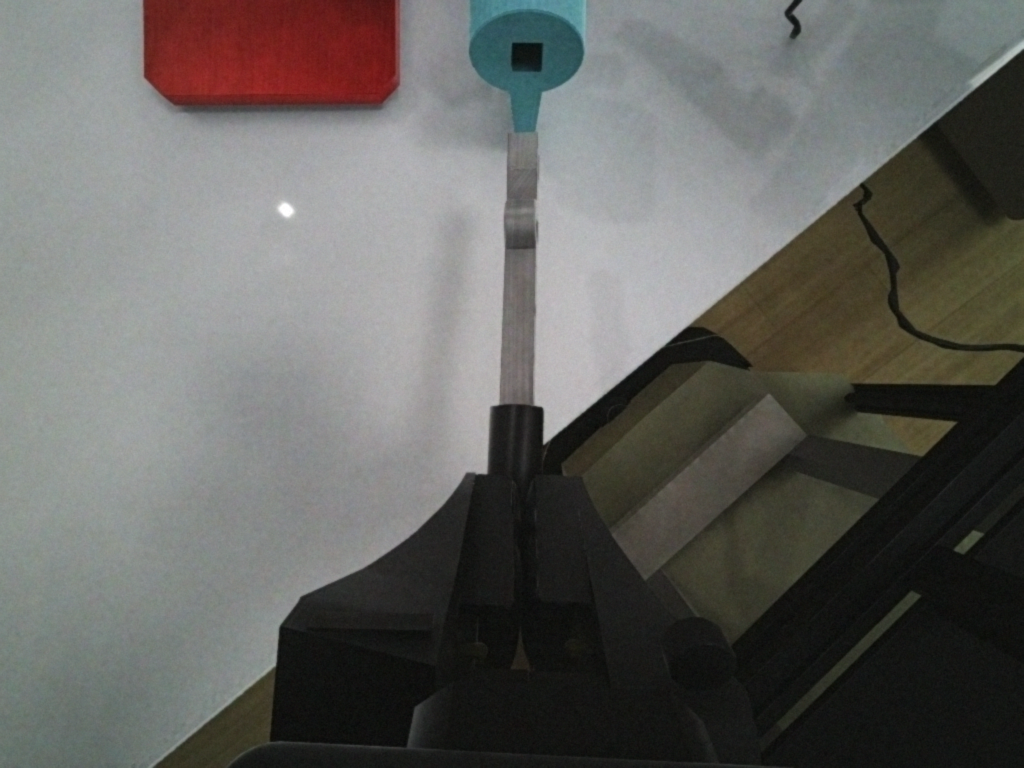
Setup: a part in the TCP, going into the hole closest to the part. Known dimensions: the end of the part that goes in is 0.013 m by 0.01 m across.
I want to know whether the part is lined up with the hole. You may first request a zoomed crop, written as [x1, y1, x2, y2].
[250, 0, 590, 340]
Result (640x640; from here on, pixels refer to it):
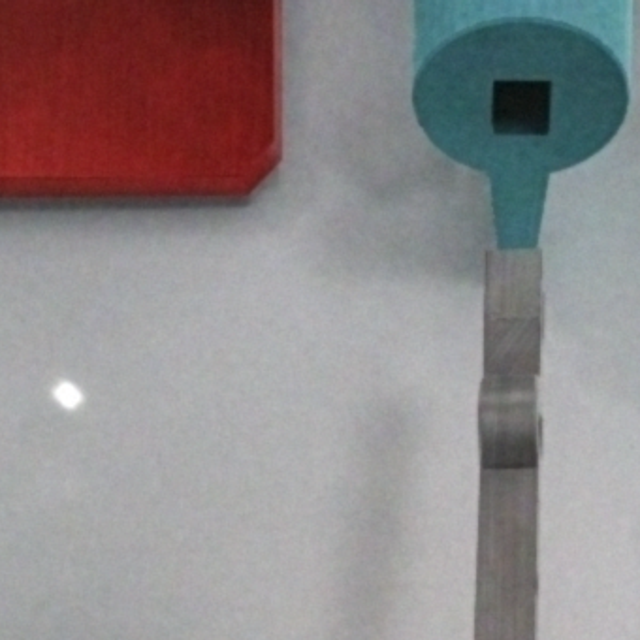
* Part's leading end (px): (516, 274)
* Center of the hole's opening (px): (520, 108)
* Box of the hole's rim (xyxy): [490, 80, 552, 134]
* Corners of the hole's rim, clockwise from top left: (490, 80), (552, 80), (548, 134), (491, 134)
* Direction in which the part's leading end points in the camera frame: [0.03, -0.98, 0.21]
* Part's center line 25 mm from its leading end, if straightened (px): (514, 408)
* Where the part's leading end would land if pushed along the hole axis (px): (519, 106)
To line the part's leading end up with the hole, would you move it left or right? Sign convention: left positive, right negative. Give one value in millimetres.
-0.2
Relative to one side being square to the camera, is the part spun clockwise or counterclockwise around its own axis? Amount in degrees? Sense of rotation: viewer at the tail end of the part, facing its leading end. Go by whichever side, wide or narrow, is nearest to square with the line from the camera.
6° counterclockwise
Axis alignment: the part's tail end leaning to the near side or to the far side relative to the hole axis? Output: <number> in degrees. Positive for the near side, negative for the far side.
13
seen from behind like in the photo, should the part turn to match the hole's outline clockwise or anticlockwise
clockwise
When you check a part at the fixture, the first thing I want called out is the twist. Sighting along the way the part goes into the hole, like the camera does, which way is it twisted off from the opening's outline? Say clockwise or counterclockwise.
counterclockwise
